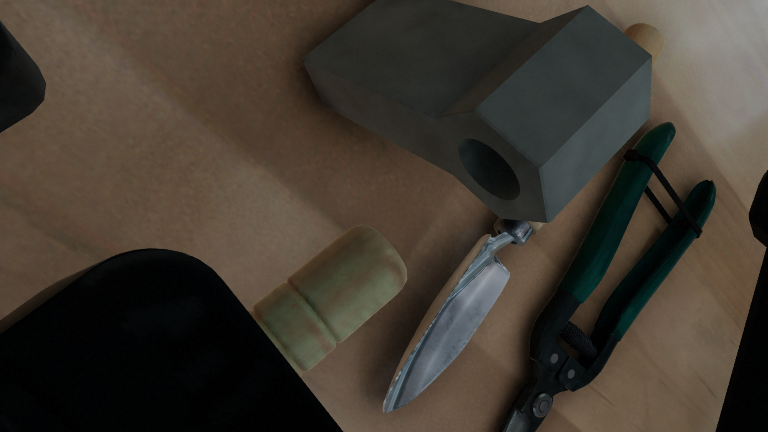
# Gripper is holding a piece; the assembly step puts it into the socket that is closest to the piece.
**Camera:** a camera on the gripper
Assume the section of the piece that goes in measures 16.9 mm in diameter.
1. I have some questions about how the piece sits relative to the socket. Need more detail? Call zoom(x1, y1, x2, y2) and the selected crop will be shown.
zoom(250, 60, 590, 400)
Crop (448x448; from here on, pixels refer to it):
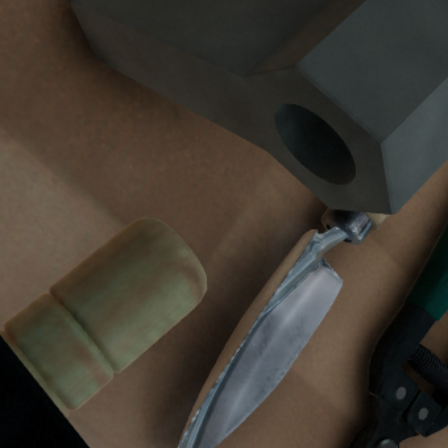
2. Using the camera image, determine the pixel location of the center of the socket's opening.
(313, 145)
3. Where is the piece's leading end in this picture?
(182, 248)
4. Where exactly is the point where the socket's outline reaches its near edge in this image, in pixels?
(332, 128)
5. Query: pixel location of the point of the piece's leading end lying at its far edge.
(174, 256)
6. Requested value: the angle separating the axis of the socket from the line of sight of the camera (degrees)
64
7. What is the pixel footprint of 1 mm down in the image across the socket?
5.7
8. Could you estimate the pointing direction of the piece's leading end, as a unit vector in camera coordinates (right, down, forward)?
[0.75, -0.61, 0.27]
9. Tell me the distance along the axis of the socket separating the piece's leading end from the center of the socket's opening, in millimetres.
31.0
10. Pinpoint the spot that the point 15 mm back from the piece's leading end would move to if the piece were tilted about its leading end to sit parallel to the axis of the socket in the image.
(114, 313)
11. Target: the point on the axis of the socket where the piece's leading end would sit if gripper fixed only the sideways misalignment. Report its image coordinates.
(190, 264)
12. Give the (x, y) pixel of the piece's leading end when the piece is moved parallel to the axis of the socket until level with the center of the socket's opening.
(308, 127)
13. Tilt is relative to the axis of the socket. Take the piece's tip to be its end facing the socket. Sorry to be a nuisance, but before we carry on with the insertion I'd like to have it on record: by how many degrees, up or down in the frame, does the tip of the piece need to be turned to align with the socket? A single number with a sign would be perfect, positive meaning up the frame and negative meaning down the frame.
+4°
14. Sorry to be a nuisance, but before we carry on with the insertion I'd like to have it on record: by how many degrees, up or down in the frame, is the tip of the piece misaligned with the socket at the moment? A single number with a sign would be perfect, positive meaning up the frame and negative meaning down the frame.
-4°
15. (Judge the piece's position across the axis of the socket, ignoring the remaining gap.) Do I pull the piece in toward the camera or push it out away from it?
Push it out away from the camera, 3.3 mm.
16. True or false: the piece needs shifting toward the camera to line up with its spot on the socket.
False
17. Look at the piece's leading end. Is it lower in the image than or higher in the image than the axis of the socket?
higher
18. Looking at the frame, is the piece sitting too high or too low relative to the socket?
Too high
